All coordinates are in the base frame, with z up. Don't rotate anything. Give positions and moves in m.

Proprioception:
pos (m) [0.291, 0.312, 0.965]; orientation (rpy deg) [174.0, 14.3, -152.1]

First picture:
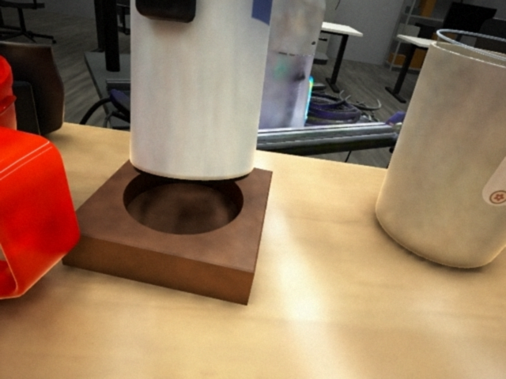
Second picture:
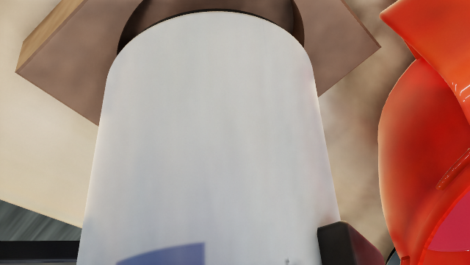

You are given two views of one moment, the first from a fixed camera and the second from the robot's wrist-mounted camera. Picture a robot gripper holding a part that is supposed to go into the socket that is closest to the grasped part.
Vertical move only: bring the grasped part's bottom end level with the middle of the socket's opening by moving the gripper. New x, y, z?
[0.291, 0.312, 0.948]
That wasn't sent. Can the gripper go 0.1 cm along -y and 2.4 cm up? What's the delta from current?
[0.000, -0.001, 0.024]
